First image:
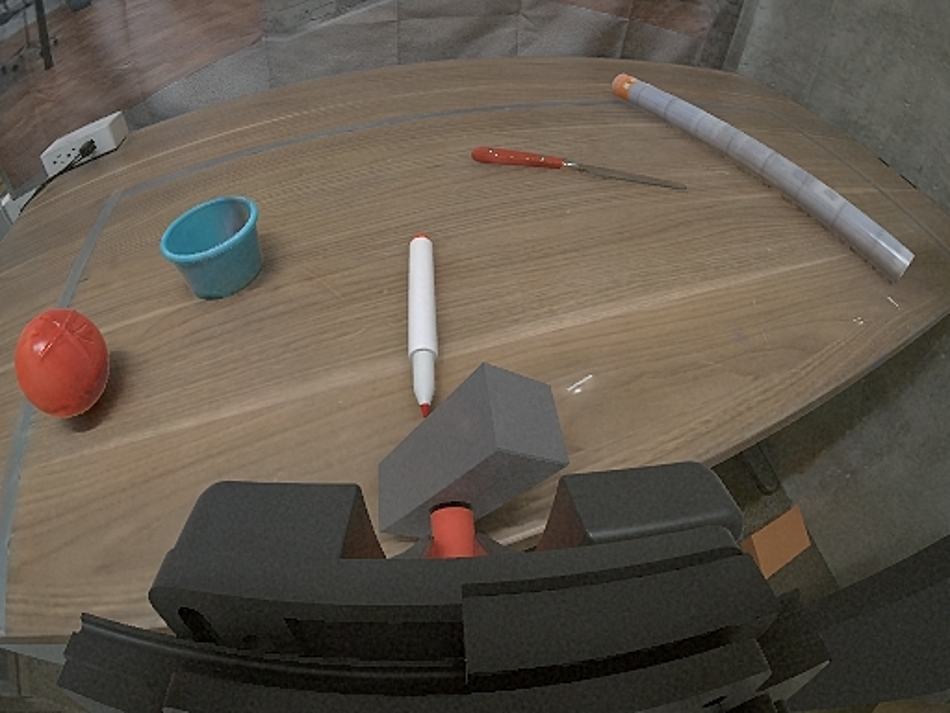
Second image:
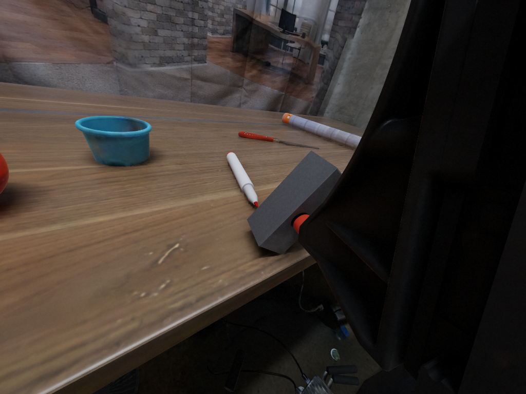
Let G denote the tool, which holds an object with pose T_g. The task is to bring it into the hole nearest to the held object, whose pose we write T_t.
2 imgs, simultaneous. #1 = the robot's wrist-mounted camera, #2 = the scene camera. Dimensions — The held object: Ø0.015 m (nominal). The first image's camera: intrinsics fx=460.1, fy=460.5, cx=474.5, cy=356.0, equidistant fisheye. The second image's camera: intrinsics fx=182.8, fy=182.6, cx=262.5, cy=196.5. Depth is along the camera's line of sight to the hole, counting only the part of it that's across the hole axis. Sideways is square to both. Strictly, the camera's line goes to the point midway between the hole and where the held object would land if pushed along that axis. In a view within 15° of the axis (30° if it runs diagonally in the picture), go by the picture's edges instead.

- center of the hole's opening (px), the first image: (451, 509)
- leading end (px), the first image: (451, 514)
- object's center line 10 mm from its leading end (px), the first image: (453, 540)
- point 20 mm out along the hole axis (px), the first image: (456, 561)
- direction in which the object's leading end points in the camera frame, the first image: [-0.10, -0.77, 0.63]
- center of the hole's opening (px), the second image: (300, 220)
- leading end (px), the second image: (301, 221)
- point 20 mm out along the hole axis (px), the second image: (314, 239)
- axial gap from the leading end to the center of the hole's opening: 2.2 mm
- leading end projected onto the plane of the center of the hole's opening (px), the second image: (300, 219)
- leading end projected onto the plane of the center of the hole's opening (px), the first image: (451, 508)
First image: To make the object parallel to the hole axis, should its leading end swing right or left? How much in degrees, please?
1 degree left
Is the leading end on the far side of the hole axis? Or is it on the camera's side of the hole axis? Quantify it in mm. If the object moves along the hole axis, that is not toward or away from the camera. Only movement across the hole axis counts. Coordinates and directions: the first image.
0.9 mm to the camera's side
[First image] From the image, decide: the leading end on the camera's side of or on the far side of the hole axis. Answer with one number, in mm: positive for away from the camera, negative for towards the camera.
-0.9
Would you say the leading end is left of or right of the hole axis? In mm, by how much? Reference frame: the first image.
0.0 mm
